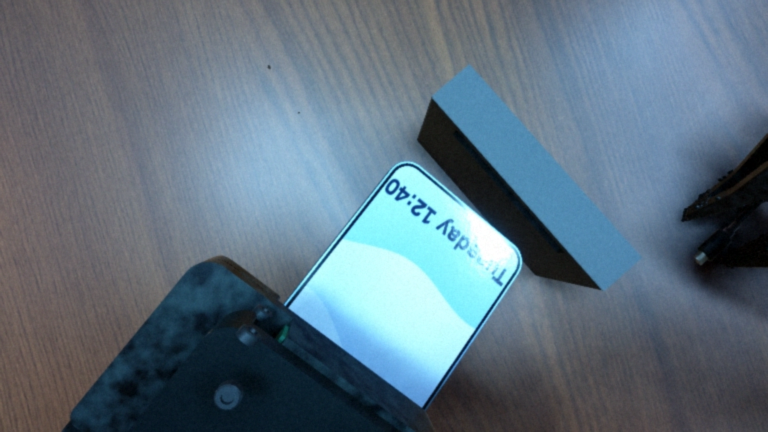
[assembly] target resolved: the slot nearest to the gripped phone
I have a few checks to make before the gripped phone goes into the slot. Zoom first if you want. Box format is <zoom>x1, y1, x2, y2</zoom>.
<zoom>280, 40, 670, 430</zoom>
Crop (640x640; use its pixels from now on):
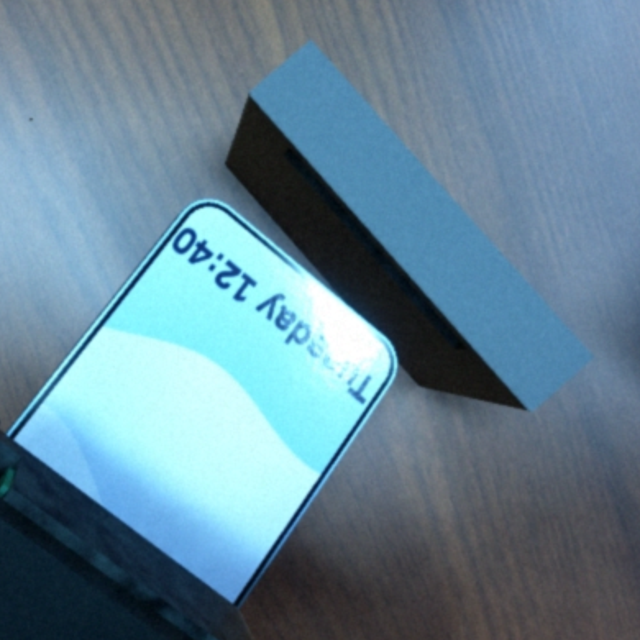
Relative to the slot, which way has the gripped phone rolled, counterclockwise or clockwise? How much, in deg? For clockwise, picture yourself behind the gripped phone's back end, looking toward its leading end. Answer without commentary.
8° clockwise
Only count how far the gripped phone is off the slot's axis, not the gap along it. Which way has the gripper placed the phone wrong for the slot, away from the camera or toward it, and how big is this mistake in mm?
Toward the camera, 8.8 mm.
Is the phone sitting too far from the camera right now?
No
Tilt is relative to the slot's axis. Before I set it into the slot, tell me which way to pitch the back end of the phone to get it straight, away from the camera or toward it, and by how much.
Away from the camera by 7°
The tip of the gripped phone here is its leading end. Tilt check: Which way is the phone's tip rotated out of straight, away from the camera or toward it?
The tip is rotated 7° away from the camera.
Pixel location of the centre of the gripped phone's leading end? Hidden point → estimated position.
[303, 273]
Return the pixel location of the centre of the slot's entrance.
[372, 249]
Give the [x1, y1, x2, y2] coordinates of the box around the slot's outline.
[283, 146, 468, 350]
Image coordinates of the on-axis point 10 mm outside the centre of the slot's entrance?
[347, 271]
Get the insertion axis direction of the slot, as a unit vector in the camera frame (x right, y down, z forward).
[0.76, -0.65, 0.04]
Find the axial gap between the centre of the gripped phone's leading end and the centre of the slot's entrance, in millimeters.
21.9
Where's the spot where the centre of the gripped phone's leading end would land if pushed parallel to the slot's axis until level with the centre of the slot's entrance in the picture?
[361, 223]
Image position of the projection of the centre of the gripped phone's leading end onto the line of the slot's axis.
[317, 297]
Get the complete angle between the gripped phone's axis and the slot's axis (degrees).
14
